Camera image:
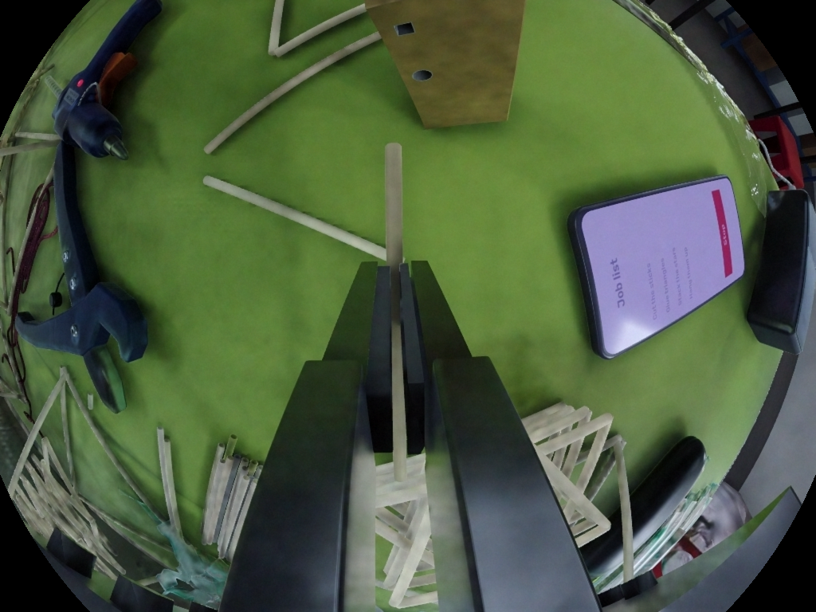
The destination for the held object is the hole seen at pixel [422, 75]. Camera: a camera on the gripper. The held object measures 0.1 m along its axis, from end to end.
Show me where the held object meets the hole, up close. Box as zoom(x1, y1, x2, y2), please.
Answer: zoom(280, 0, 550, 270)
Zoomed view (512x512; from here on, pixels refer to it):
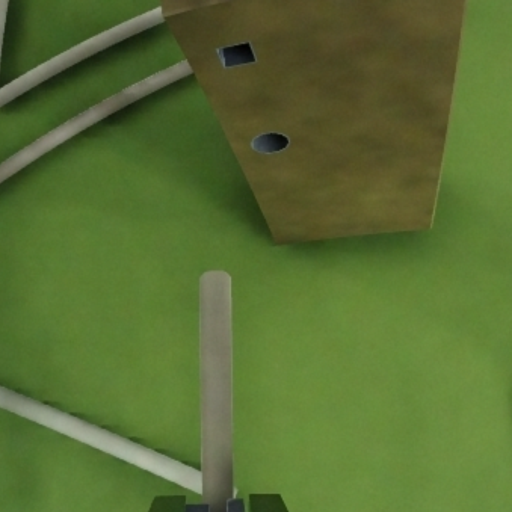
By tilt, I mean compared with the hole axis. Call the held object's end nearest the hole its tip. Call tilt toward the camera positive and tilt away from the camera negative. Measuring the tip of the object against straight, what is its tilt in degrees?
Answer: +3°
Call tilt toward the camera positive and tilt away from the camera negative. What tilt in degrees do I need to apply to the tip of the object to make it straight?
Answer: -3°
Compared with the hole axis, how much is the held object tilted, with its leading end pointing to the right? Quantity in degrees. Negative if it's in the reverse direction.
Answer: 5
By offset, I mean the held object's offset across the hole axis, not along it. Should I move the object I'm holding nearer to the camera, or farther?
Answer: I should move it farther.
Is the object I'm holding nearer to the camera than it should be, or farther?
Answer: It's nearer than it should be.
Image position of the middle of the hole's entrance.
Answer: x=270, y=143
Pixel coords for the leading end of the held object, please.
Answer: x=215, y=274
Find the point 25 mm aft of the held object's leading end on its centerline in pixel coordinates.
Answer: x=217, y=455
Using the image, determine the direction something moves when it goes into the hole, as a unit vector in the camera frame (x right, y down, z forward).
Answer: [-0.10, -0.99, -0.13]
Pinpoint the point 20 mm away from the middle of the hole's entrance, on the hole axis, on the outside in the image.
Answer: x=285, y=249
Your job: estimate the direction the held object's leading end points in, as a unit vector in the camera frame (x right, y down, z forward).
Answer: [-0.01, -0.98, -0.19]
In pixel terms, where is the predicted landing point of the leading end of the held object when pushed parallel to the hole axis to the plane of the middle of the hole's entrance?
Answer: x=200, y=129
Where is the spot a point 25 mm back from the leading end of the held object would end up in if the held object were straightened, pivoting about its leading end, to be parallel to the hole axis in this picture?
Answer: x=233, y=453
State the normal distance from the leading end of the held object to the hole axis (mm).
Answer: 12 mm
